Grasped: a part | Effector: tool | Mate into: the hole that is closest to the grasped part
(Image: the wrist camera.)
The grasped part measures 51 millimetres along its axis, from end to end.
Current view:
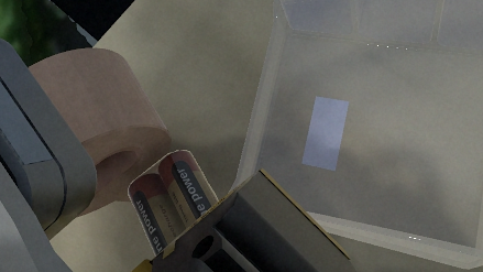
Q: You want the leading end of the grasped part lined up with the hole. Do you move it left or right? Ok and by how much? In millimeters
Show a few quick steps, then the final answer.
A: Leading end at (158, 170), hole at (97, 178)
Gap along the axis ≈ 4.6 mm
Pushed straight in, it lands at (152, 160)
Its miss has a component of 57.0 px right
Scale that way ≈ 2.75 px/mm
Offset = 57.0 / 2.75 = 20.7 mm
Answer: 20.7 mm left
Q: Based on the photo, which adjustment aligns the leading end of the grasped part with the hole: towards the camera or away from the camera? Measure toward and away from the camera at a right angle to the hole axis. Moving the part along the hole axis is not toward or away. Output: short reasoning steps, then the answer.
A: Leading end at (158, 170), hole at (97, 178)
Gap along the axis ≈ 4.6 mm
Pushed straight in, it lands at (152, 160)
Its miss has a component of 10.7 px away from the camera
Scale that way ≈ 1.03 px/mm
Offset = 10.7 / 1.03 = 10.4 mm
Answer: towards
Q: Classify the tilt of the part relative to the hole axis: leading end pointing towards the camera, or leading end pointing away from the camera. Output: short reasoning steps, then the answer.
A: If it were straight, the part would be seen about 70° from end-on
It's seen about 58° from end-on
Its back end leans 70 - 58 = 12° towards the camera, so its leading end points away from the camera
Answer: away
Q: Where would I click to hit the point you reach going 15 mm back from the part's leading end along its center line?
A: (175, 203)
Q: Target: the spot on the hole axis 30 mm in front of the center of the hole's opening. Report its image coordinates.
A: (135, 254)
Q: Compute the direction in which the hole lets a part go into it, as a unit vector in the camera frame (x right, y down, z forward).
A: [-0.45, -0.74, 0.50]
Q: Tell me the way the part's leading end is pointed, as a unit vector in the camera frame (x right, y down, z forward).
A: [-0.37, -0.65, 0.66]
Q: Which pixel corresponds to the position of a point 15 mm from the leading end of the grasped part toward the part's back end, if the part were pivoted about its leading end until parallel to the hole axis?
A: (178, 205)
